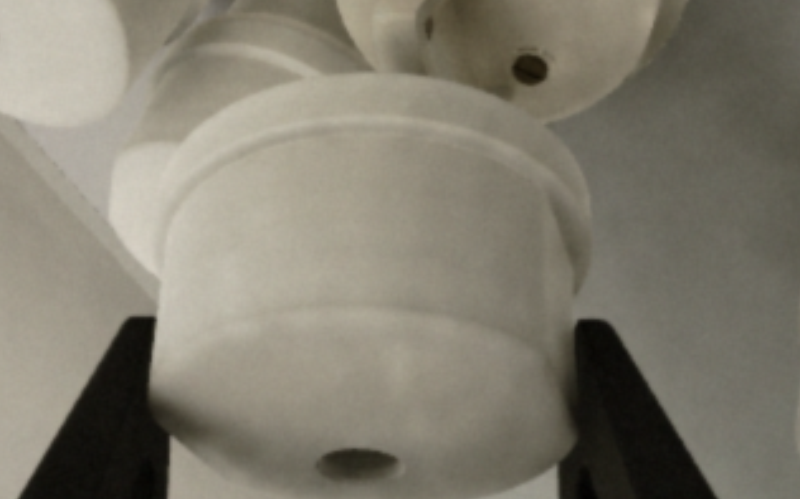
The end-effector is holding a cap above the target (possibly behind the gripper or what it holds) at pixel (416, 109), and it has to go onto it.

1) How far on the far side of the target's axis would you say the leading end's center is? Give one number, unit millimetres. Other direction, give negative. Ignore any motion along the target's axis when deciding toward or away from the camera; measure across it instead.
4.1
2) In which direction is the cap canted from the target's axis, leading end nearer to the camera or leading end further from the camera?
Further
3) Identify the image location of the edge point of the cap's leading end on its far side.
(320, 333)
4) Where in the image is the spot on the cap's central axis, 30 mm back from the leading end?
(360, 457)
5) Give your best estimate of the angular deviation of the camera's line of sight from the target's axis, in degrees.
47°
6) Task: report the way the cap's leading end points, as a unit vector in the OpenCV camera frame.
[0.08, -0.86, 0.50]
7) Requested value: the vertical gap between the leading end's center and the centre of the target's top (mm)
16.4 mm
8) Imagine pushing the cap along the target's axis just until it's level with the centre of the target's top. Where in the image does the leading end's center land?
(413, 133)
